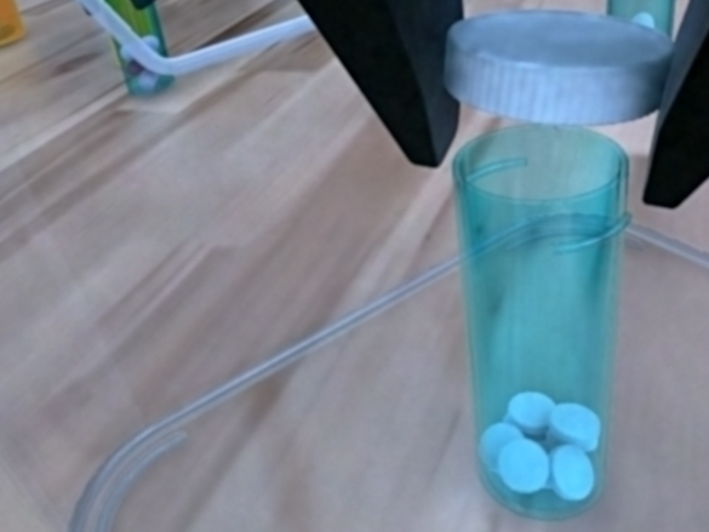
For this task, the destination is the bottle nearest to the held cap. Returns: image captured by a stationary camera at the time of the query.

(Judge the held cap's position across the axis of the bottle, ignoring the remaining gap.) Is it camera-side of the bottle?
Yes.
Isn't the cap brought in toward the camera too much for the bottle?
Yes
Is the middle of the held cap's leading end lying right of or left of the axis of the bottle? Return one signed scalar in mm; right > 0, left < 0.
+2
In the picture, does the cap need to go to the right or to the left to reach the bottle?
It needs to go to the left.
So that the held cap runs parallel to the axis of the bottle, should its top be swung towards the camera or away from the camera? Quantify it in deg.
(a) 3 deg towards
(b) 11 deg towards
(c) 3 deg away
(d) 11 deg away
a
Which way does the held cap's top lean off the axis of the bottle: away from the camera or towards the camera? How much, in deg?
away, 3 deg
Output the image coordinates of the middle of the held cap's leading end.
(551, 86)
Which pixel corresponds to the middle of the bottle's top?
(537, 159)
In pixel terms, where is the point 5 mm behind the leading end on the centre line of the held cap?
(556, 47)
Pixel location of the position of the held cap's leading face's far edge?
(549, 55)
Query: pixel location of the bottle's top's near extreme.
(537, 203)
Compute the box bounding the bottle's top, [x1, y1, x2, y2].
[451, 122, 629, 203]
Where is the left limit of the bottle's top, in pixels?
(451, 160)
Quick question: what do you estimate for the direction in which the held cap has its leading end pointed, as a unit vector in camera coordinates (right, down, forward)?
[0.01, 0.89, 0.46]
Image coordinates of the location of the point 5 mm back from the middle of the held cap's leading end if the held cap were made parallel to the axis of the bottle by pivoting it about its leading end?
(551, 48)
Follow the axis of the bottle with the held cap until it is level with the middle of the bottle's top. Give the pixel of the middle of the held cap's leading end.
(551, 166)
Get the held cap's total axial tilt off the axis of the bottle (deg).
8 deg
